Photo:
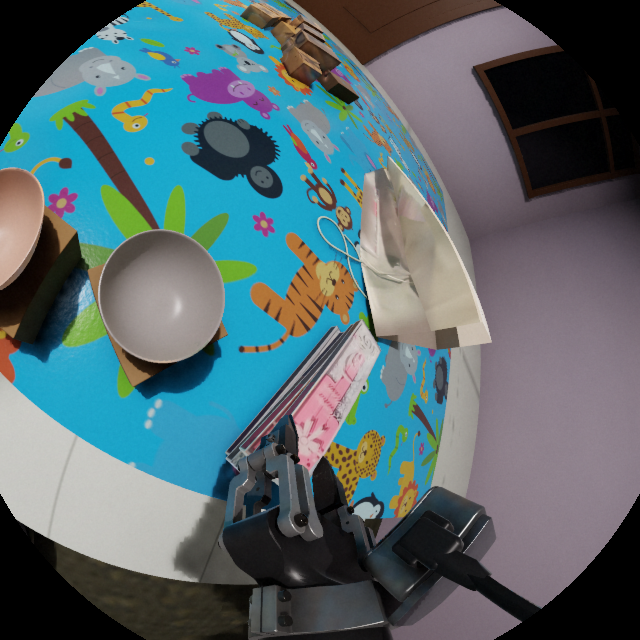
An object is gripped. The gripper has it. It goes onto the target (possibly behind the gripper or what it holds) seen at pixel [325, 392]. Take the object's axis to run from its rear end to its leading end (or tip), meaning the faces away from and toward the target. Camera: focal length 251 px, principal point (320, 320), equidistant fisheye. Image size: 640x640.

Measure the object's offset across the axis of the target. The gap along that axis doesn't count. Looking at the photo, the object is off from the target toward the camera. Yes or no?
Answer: Yes
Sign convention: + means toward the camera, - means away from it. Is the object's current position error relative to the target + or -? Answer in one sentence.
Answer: The error is +.
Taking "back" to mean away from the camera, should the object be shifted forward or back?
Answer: back
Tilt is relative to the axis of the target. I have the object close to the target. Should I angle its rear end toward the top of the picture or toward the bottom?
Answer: Bottom
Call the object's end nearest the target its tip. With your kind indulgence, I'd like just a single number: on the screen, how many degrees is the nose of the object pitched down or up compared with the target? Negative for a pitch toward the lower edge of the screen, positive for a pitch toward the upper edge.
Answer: -9.8°
